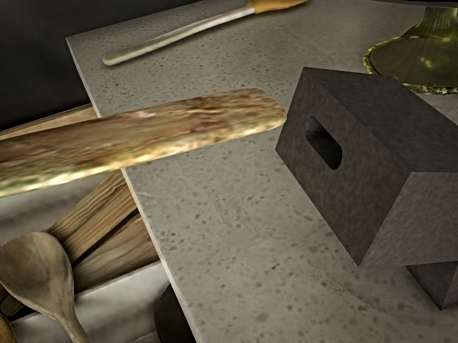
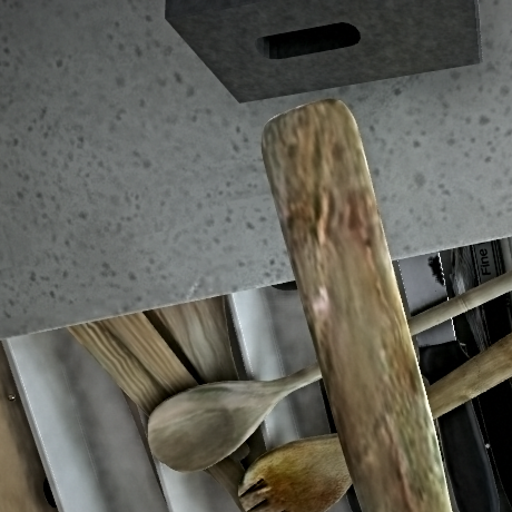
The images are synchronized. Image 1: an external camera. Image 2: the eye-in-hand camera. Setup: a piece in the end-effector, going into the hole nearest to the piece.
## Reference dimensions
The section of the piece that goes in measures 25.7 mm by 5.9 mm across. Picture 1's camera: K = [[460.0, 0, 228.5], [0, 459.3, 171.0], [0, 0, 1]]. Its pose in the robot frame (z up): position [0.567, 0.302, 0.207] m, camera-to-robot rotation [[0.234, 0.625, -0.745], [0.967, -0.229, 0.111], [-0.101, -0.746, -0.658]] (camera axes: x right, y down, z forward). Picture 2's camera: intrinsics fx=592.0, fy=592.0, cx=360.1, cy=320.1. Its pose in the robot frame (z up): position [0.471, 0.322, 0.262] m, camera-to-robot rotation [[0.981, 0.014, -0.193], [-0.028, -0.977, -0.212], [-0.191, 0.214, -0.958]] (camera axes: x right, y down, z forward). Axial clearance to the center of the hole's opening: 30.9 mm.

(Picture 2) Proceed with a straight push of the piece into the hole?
Not yet. Tilt the piece's rear end 14 degrees left and 7 degrees closer to the camera, pivoting on its leading end. Move the piece 2.4 mm right and 19.1 mm farther from the camera. Then push it straight in.
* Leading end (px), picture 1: (275,103)
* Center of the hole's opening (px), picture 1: (322,142)
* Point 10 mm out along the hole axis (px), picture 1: (302,141)
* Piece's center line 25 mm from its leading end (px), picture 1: (216,117)
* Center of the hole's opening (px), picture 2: (307,41)
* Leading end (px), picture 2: (299,106)
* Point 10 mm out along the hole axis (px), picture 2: (308,73)
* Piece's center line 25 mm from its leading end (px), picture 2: (325,202)
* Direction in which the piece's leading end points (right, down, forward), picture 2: [-0.26, -0.96, 0.01]
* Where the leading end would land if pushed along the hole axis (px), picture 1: (343,108)
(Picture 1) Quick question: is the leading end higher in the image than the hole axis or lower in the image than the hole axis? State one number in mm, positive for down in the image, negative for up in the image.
-14.7
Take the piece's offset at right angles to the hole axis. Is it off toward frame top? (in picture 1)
Yes
